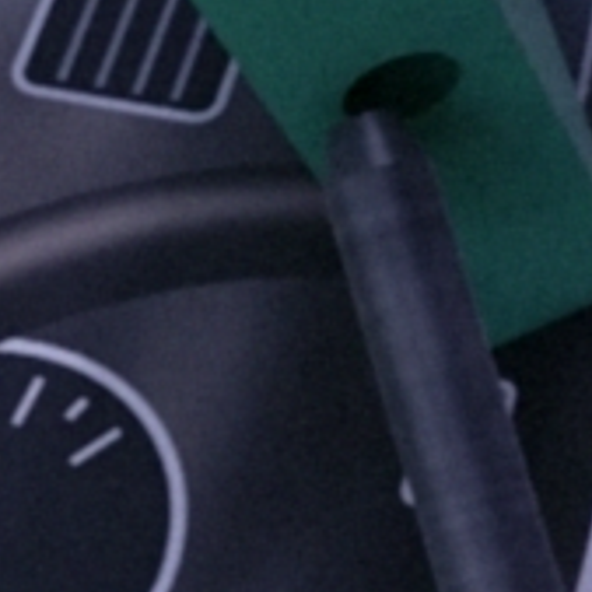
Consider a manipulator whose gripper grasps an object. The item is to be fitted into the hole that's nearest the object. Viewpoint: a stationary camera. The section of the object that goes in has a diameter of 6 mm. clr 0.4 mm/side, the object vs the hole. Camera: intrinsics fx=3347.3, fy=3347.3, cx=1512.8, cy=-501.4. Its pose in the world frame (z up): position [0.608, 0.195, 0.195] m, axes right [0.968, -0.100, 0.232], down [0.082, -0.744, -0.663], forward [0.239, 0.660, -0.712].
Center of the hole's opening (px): [402, 88]
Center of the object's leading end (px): [362, 124]
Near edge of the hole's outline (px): [392, 59]
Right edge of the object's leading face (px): [405, 109]
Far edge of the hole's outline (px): [411, 116]
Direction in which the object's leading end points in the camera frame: [-0.39, -0.86, 0.34]
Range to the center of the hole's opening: 20.5 cm
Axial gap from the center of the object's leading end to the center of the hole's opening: 2.1 mm
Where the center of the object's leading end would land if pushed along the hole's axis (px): [352, 93]
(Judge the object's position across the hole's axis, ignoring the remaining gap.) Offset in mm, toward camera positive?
1.3 mm
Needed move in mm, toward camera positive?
-1.3 mm
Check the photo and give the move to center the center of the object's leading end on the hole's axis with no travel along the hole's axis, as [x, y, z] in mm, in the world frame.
[2.6, 1.0, -0.9]
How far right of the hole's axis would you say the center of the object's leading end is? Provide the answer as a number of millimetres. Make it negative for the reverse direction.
-2.6
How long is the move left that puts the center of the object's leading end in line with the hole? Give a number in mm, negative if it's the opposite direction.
-2.6
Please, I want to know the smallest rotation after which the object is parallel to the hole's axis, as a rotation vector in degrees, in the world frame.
[-13, -5, 0]
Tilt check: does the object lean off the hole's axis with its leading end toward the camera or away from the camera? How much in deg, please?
14° toward
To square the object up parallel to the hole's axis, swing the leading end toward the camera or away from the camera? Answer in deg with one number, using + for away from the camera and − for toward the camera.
14
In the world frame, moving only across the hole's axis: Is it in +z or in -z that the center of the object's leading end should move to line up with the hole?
-z
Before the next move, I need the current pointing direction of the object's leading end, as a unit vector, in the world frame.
[-0.37, 0.90, 0.24]
